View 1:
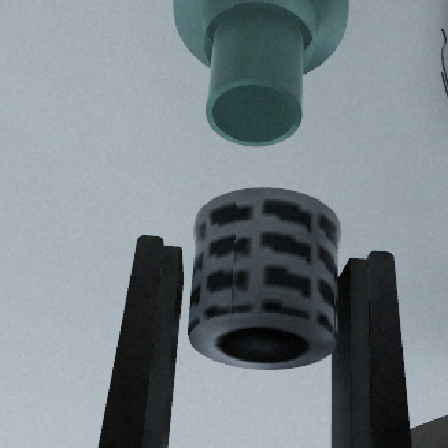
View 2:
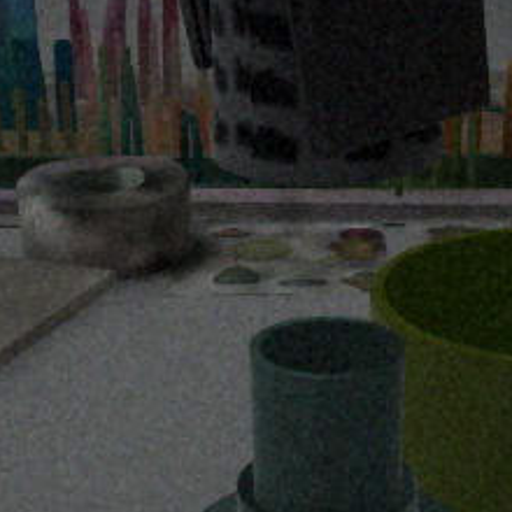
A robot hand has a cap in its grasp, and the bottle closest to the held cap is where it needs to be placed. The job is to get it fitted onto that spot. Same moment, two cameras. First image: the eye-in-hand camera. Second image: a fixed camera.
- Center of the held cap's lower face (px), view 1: x=267, y=230
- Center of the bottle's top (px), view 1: x=253, y=115
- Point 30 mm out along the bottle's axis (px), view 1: x=245, y=236
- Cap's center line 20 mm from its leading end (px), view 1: x=263, y=328
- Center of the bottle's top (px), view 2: x=326, y=345
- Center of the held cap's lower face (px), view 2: x=327, y=148
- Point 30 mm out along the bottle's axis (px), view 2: x=324, y=116
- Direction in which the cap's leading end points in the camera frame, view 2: [0.04, 0.89, 0.46]
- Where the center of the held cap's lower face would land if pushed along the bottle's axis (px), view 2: x=328, y=359
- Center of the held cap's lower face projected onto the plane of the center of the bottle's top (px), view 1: x=272, y=121

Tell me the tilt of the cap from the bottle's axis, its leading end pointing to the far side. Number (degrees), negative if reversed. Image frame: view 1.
-1.1

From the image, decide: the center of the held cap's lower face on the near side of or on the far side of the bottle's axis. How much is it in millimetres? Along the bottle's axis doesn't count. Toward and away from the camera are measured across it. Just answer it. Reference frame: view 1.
Far side, 2 mm

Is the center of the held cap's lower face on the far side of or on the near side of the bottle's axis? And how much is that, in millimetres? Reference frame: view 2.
Near side, 4 mm
